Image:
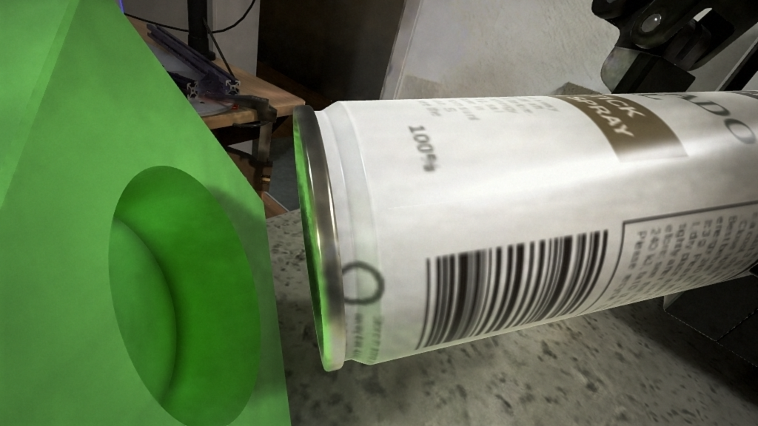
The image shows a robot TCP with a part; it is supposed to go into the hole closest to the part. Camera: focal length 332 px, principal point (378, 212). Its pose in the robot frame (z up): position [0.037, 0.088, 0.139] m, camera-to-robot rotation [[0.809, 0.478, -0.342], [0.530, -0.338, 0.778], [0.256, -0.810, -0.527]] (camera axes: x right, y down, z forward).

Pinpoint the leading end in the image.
(306, 236)

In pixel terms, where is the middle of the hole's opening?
(209, 287)

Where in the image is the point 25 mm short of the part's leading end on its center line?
(421, 222)

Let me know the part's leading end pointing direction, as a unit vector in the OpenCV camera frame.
[-0.96, 0.11, -0.26]

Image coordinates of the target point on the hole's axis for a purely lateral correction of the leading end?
(315, 254)

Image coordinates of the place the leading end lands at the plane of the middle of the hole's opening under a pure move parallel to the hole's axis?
(192, 271)

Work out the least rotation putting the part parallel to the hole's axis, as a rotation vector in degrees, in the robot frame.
[12, -9, -3]

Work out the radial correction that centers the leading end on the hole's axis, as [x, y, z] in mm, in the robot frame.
[1.2, 2.6, -5.6]

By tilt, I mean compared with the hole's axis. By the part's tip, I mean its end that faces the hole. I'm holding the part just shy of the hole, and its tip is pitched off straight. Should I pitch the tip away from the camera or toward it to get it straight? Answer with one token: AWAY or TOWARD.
AWAY

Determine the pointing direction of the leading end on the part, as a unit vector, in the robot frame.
[-0.64, -0.74, -0.20]

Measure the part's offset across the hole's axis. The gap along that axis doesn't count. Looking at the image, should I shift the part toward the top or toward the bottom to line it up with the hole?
Shift it toward the bottom of the image.

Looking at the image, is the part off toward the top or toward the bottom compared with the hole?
It's off toward the top of the image.

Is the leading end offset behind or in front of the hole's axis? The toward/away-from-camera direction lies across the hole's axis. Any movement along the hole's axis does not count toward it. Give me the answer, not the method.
in front

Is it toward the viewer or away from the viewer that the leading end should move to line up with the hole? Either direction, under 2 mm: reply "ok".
away

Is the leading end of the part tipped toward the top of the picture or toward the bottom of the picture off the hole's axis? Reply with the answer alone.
up

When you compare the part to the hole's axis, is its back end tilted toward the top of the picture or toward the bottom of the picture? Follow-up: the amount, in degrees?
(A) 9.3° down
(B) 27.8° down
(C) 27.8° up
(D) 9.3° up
A

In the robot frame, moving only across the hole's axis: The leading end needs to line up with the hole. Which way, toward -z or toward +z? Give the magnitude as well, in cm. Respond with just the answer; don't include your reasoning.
0.56 cm -z
